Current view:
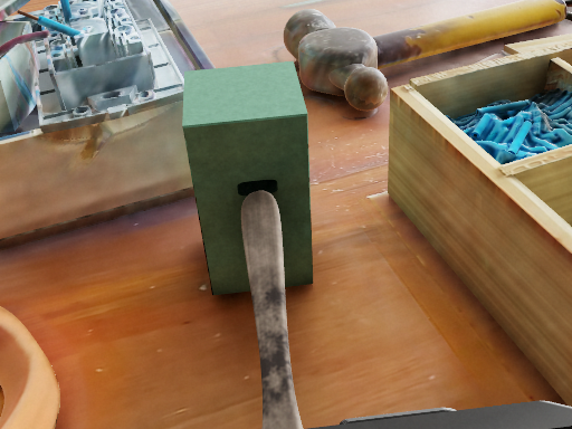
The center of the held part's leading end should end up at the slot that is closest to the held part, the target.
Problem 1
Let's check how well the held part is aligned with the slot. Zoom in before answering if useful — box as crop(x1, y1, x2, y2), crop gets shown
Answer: crop(190, 140, 360, 310)
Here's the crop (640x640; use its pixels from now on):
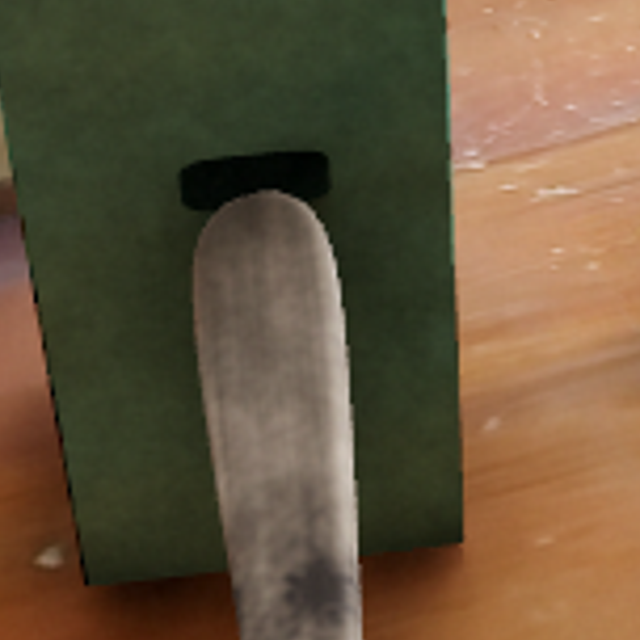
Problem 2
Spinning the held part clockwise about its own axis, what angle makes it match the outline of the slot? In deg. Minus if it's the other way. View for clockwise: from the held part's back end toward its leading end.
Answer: 10
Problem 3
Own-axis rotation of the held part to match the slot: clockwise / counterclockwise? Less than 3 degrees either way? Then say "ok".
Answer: clockwise
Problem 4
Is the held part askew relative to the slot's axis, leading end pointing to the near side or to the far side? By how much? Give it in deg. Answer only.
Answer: near side, 8 degrees
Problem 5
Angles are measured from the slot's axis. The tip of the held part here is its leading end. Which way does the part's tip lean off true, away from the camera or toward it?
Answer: Toward
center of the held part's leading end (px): (256, 206)
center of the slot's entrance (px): (255, 181)
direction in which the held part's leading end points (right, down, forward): [-0.10, -0.73, 0.68]
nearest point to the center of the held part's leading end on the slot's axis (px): (258, 205)
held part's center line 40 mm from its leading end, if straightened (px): (292, 487)
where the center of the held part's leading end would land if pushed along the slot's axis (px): (253, 181)
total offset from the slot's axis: 0.2 mm
